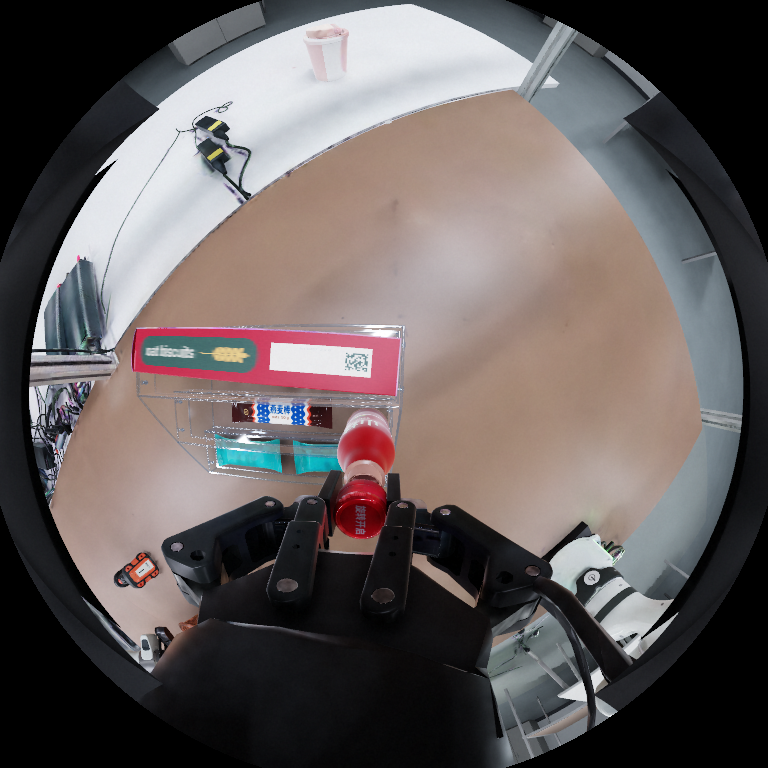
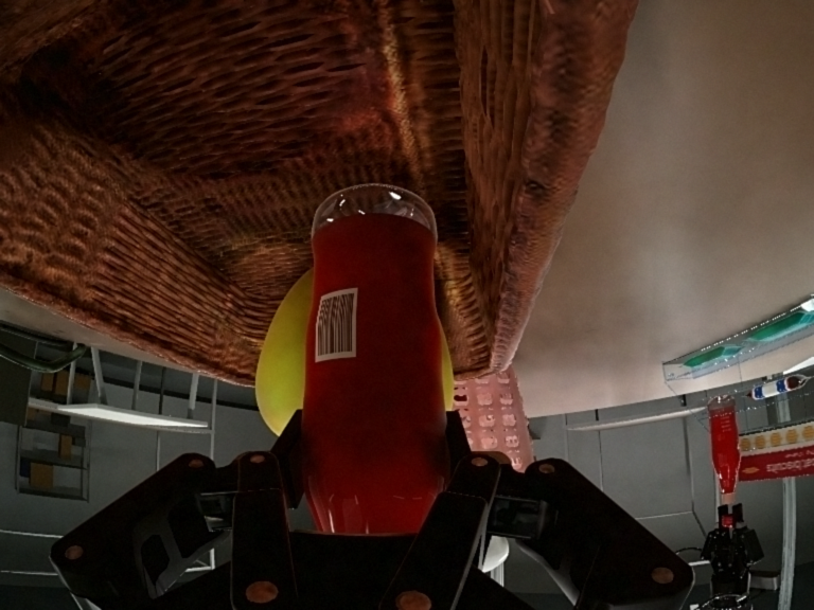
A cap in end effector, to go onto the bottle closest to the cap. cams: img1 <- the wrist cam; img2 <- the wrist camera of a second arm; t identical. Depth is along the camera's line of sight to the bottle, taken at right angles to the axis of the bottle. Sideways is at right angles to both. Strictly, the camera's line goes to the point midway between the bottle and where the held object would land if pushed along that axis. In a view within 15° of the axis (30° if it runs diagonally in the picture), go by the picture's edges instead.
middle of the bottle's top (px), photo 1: (363, 490)
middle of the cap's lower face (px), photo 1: (362, 500)
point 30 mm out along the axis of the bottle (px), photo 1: (362, 514)
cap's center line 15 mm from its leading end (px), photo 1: (361, 515)
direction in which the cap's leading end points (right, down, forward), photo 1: [-0.01, -0.12, 0.99]
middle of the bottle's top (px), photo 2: (728, 502)
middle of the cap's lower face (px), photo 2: (730, 514)
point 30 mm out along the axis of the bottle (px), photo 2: (728, 519)
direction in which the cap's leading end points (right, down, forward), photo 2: [0.02, -0.92, 0.38]
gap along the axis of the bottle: 23.0 mm
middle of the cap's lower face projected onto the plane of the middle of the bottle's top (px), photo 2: (729, 502)
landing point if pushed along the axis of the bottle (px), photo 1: (364, 483)
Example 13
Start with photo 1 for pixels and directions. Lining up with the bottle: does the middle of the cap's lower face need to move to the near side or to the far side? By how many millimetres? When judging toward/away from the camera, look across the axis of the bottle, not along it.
far side, 4.5 mm
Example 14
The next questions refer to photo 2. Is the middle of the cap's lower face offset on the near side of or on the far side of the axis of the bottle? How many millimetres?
far side, 3.5 mm
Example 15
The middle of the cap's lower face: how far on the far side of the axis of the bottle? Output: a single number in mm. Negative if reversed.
+3.5
